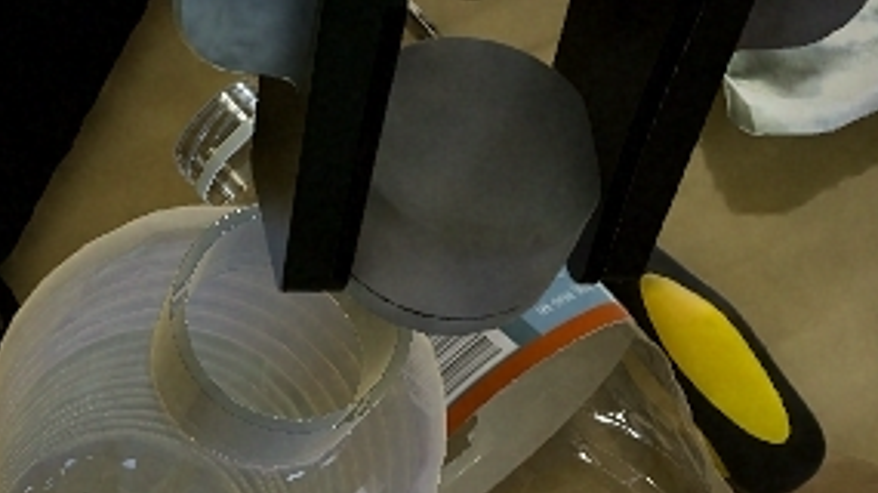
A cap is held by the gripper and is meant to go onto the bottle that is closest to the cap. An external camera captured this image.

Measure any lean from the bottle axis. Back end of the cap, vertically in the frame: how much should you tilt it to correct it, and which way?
11°, down
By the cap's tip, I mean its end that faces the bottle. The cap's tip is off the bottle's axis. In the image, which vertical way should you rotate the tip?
Up
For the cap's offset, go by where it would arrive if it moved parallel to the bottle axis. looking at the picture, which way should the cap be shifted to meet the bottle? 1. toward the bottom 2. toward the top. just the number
1
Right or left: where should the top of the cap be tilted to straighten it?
right
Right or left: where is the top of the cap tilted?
left
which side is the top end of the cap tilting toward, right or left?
left
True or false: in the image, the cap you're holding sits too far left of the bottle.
False
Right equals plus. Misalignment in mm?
15 mm
